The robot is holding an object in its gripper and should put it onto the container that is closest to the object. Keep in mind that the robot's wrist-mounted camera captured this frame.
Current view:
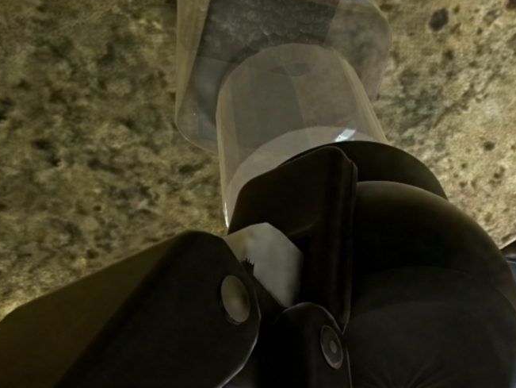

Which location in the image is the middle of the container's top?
(315, 202)
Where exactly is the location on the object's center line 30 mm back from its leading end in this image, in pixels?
(377, 338)
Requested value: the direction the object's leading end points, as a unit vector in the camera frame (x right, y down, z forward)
[-0.22, -0.39, 0.89]
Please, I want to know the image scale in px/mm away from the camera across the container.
3.3
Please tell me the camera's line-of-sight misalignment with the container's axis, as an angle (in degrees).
40 degrees
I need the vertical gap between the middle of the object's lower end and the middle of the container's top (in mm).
14 mm
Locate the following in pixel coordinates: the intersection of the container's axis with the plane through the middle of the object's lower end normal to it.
(326, 243)
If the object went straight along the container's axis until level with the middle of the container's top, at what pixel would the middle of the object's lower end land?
(331, 197)
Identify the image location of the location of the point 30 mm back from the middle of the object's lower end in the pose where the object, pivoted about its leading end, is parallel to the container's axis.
(376, 352)
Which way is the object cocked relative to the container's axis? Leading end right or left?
left
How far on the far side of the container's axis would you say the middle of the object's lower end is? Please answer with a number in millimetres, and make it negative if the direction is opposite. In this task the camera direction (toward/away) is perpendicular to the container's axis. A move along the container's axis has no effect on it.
0
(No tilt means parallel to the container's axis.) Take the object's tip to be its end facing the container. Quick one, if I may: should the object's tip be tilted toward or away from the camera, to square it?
Toward
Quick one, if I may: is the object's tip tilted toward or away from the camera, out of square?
Away
